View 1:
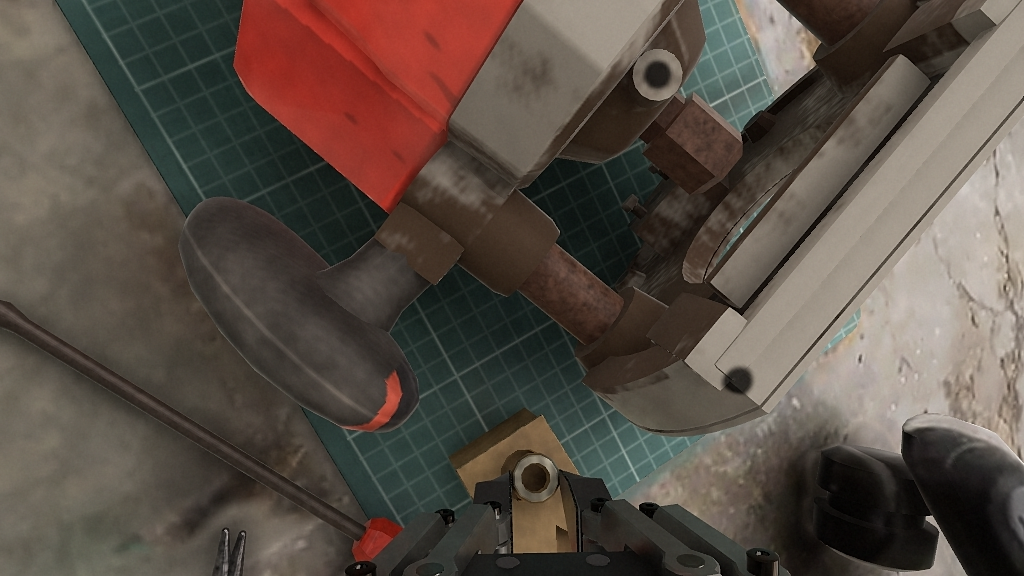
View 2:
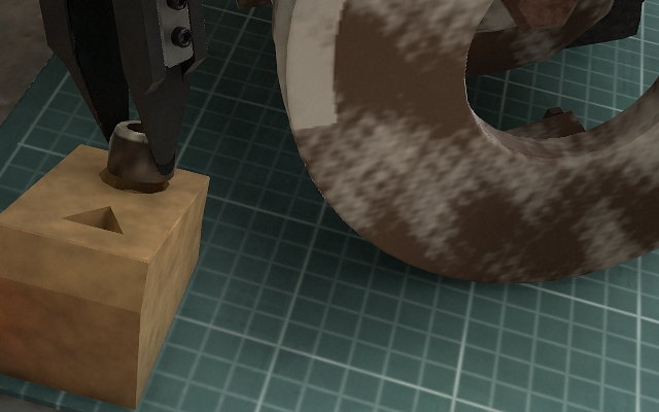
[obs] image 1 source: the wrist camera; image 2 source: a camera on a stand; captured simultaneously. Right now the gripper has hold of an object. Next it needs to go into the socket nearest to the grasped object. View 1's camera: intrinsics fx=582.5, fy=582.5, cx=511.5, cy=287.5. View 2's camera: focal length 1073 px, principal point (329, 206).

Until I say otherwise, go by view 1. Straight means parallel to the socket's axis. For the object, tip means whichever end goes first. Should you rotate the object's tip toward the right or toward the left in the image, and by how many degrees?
Toward the left, 4.8°

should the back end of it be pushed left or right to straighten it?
right

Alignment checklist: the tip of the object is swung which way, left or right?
right

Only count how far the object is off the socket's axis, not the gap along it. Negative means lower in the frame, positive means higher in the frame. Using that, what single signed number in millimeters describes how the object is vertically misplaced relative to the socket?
-0.9 mm

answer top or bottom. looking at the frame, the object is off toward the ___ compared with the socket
bottom

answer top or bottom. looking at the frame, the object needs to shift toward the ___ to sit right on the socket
top

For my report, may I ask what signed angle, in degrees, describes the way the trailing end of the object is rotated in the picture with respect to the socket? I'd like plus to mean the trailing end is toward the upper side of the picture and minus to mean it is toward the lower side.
+1.5°

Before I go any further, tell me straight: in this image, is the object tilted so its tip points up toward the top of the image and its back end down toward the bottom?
No

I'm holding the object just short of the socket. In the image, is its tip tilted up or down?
Down

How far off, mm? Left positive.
-3.0 mm

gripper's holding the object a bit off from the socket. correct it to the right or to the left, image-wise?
to the left

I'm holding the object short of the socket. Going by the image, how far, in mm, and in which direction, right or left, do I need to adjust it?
3.0 mm, left
